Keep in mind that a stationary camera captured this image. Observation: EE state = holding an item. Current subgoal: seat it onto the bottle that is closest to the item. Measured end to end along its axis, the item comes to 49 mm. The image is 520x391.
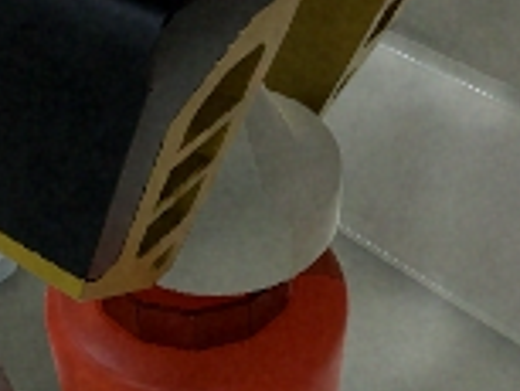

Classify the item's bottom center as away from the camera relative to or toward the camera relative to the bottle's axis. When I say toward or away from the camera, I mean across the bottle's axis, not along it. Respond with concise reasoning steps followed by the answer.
Bottom at (218, 209), bottle at (192, 237)
Gap along the axis ≈ 3.3 mm
Pushed straight on, it lands at (218, 224)
Its miss has a component of 12.7 px away from the camera
Scale that way ≈ 4.0 px/mm
Offset = 12.7 / 4.0 = 3.2 mm
=> away

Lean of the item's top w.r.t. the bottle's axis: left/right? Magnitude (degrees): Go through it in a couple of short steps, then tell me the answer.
Bottom at (218, 209)
10 mm back along its center line: (216, 163)
If it were straight, that would be at (217, 162)
The difference has a component of 0.6 px left
At about 6.27 px/mm, that's 0.6 / 6.27 = 0.1 mm
Its top leans asin(0.1 / 10) = 1° that way, so its bottom points right
=> 1 degree left

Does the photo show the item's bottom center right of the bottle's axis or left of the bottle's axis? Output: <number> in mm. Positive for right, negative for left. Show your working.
Bottom at (218, 209), bottle at (192, 237)
Gap along the axis ≈ 3.3 mm
Pushed straight on, it lands at (218, 224)
Its miss has a component of 26.1 px right
Scale that way ≈ 5.98 px/mm
Offset = 26.1 / 5.98 = 4.4 mm
=> 4.4
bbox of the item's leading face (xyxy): [97, 136, 338, 299]
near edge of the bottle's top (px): (193, 314)
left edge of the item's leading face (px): (97, 212)
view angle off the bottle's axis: 47 degrees
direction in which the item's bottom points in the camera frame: [0.02, 0.87, 0.48]
